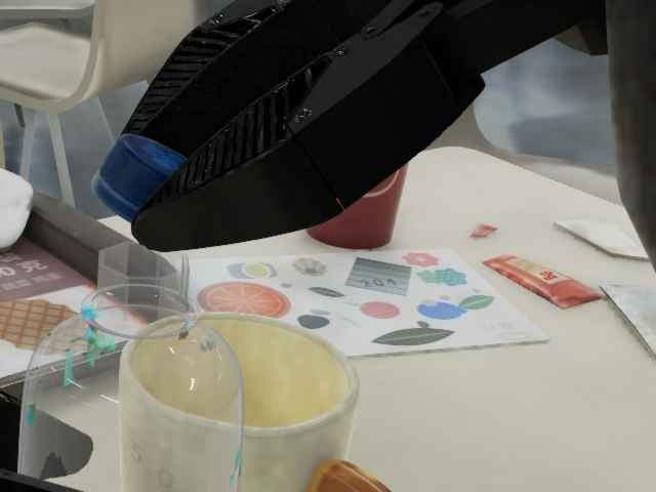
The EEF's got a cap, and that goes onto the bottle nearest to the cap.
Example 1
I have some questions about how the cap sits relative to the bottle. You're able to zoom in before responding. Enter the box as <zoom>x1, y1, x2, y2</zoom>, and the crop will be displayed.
<zoom>70, 130, 240, 300</zoom>
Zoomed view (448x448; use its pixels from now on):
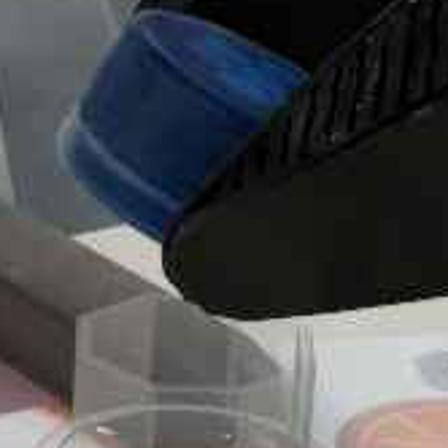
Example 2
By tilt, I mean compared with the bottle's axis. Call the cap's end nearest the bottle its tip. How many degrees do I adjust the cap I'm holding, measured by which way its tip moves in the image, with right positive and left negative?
25°
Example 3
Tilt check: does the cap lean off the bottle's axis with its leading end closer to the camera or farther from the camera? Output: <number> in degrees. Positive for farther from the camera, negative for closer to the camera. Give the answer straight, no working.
-4
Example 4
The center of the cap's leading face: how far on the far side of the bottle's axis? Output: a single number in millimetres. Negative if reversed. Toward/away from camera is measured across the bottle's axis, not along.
16.4
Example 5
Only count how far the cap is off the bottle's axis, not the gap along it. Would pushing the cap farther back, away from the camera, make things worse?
Yes
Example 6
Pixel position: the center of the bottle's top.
[195, 341]
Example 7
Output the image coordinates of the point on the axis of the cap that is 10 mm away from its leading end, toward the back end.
[231, 132]
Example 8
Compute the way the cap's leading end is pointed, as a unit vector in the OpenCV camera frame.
[-0.51, 0.83, 0.23]
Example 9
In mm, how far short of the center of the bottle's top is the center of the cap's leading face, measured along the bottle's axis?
7.6 mm
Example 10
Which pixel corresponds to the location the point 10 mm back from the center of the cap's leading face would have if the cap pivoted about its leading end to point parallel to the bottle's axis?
[191, 123]
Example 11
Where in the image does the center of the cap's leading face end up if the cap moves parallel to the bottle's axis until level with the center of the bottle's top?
[182, 278]
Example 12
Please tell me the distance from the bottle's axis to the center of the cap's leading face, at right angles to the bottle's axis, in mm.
16.5
